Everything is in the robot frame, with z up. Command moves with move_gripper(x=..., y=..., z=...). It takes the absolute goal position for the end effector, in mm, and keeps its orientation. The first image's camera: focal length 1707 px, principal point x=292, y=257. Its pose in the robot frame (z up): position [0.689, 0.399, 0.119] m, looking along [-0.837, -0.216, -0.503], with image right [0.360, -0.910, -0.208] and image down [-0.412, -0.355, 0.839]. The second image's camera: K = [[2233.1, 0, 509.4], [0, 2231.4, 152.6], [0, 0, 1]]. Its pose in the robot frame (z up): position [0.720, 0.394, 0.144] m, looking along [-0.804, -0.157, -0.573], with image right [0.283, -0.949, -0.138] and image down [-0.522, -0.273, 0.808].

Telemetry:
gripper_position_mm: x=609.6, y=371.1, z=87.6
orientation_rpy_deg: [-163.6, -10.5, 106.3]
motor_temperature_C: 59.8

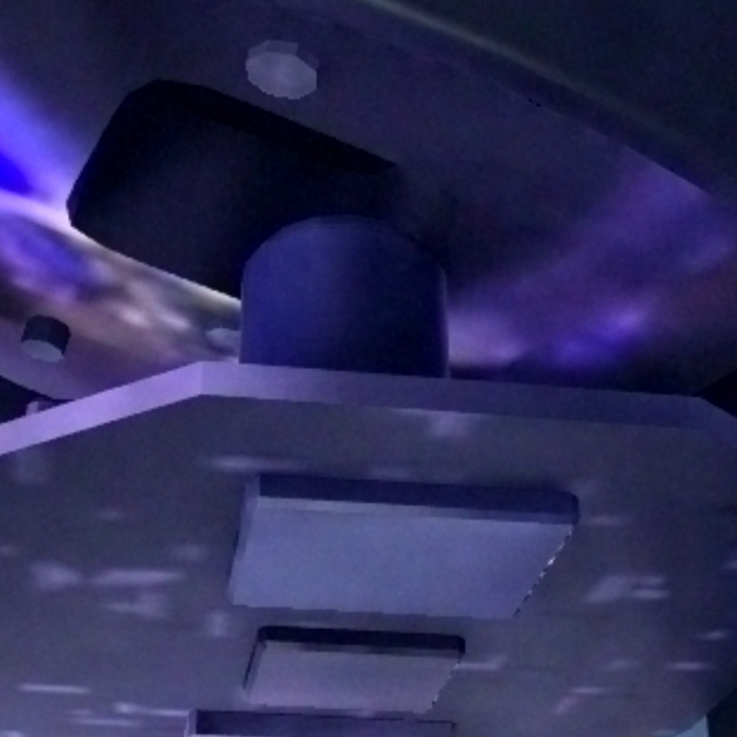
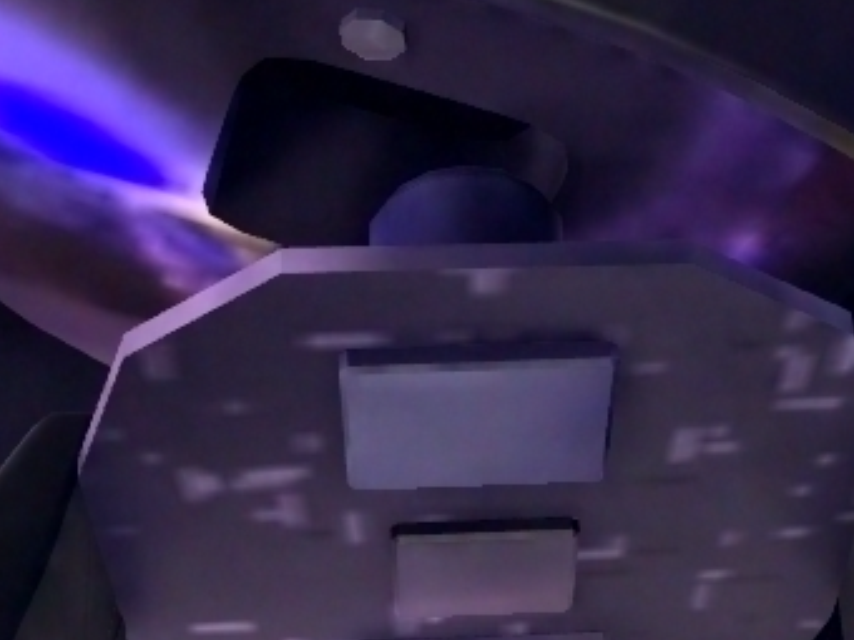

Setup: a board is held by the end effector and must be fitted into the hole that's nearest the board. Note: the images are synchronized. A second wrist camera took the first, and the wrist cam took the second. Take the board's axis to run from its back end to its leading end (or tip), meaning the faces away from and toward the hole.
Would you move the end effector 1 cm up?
move_gripper(x=609.6, y=371.1, z=97.6)
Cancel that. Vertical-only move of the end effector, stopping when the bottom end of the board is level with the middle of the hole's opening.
move_gripper(x=609.6, y=371.1, z=85.8)
